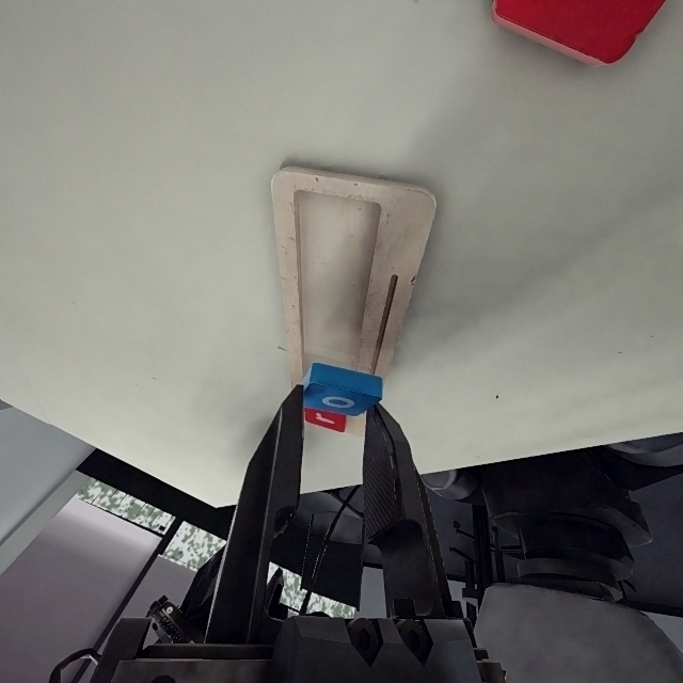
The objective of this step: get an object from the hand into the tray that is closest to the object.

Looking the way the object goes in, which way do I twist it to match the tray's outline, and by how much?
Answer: Counterclockwise, 17.5°
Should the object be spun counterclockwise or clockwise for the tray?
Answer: Counterclockwise
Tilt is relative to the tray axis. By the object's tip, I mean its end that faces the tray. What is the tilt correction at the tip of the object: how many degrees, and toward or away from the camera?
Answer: 11.8° away from the camera
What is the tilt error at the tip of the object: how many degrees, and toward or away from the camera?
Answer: 11.8° toward the camera
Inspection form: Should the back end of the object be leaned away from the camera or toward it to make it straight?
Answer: The back end should be leaned 11.8° toward the camera.
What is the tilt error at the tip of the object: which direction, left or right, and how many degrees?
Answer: Left, 14.9°
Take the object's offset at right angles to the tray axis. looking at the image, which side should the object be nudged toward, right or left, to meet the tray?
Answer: left
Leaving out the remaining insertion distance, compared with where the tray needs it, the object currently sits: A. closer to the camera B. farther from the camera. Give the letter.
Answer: B
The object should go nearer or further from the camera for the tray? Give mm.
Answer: Nearer, 2 mm.
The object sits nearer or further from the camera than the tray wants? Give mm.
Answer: Further, 2 mm.
